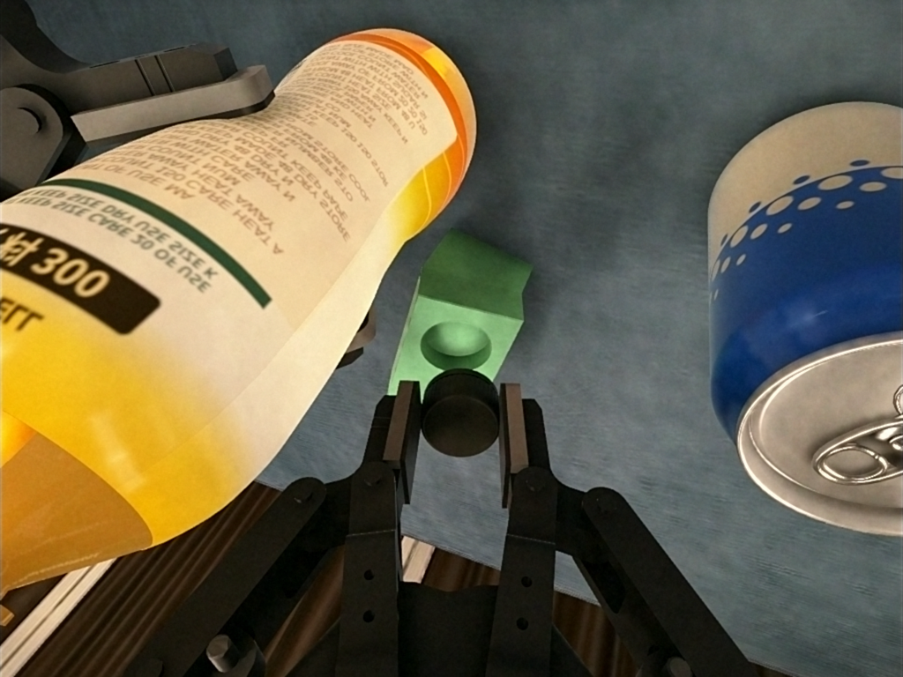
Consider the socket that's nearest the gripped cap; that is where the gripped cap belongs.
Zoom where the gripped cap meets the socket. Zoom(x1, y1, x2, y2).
zoom(380, 300, 570, 490)
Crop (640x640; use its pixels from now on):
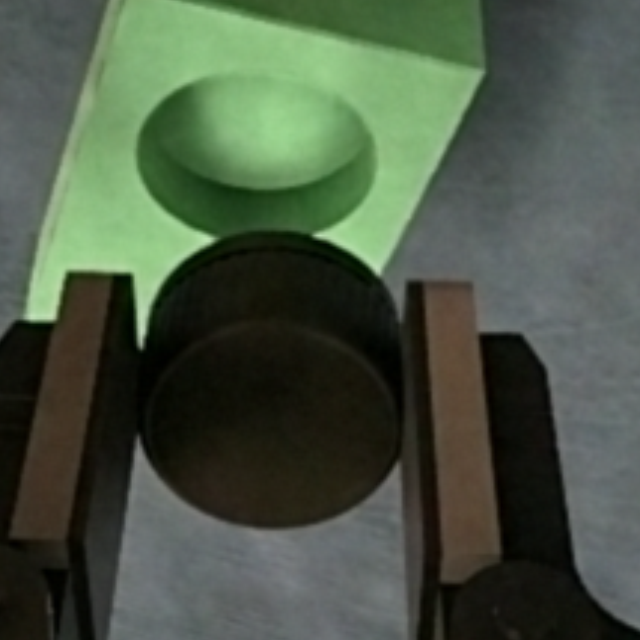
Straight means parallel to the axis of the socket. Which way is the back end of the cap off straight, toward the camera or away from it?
Toward the camera, by 15°.
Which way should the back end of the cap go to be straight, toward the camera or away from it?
Away from the camera, by 15°.
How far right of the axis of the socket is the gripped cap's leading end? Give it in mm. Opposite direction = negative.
3.3
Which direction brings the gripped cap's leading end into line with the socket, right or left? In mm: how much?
3.3 mm left
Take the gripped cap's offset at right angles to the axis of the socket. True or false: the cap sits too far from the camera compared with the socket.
False
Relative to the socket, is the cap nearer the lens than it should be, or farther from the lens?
Nearer
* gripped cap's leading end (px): [273, 336]
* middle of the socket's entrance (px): [256, 161]
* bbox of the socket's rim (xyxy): [135, 70, 377, 244]
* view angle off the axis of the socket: 44°
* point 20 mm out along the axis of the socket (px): [248, 278]
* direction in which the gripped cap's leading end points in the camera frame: [0.02, -0.47, 0.88]
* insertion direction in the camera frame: [0.05, -0.68, 0.73]
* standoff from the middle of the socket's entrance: 30.2 mm
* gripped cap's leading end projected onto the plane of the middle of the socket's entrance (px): [282, 153]
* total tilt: 15°
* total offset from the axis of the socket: 3.7 mm
